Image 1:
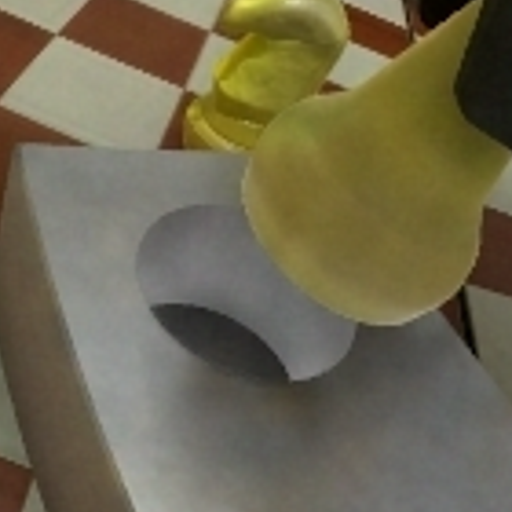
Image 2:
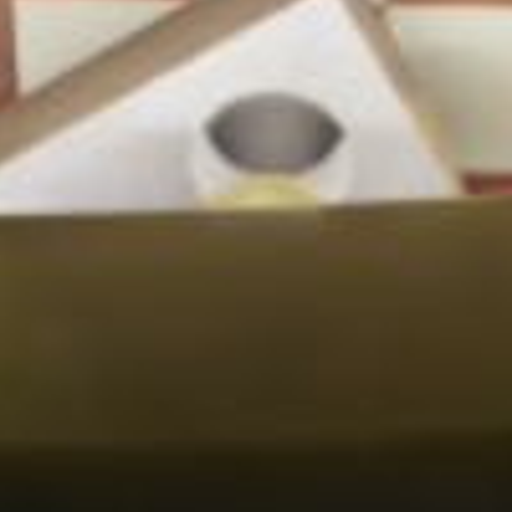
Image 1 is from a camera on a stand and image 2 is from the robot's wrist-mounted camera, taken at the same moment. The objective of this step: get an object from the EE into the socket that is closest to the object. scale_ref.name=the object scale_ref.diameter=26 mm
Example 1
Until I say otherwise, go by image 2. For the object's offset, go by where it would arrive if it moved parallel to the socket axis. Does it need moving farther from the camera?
No.
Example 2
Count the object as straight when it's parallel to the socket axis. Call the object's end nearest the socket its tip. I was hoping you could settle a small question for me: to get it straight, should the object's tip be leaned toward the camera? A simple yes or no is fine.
No
